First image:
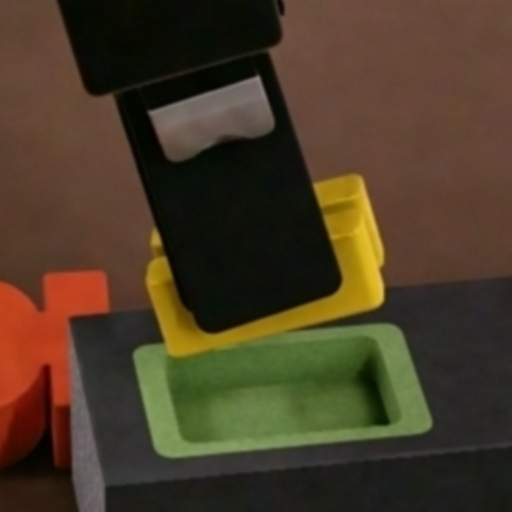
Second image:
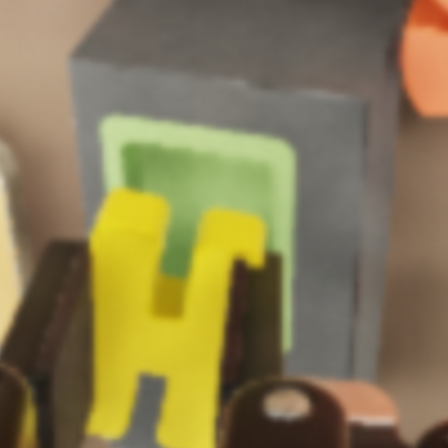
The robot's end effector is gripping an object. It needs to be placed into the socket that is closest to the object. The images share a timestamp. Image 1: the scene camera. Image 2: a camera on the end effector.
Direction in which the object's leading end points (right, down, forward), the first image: [0.26, 0.89, 0.37]
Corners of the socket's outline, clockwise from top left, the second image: (120, 139), (274, 162), (272, 335), (134, 309)
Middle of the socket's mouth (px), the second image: (199, 241)

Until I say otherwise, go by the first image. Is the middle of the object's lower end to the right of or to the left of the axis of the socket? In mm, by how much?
Left, 1 mm

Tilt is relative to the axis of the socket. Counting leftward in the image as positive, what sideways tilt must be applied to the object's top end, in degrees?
-16.3°
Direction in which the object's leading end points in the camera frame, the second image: [0.09, -0.40, 0.91]
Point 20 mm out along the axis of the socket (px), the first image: (282, 276)

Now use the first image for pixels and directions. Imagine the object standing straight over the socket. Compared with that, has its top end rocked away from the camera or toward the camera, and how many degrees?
Away from the camera, 10.4 degrees.

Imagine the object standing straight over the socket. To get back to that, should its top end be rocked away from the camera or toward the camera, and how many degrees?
Toward the camera, 10.4 degrees.
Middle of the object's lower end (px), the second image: (168, 303)
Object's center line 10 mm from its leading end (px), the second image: (160, 337)

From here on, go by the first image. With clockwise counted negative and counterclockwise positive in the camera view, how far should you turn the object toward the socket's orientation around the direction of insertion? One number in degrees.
+9.3°

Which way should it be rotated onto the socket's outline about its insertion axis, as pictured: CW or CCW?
CCW
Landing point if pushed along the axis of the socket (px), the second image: (200, 238)
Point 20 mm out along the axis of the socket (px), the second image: (156, 328)
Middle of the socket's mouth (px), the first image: (281, 388)
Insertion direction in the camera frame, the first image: [-0.03, 0.84, 0.54]
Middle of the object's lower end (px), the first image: (278, 303)
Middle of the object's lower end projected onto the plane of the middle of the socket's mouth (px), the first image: (277, 388)
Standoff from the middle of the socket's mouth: 15 mm

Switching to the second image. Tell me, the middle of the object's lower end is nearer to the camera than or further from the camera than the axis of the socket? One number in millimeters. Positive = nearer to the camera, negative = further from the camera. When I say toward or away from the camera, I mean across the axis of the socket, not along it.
1
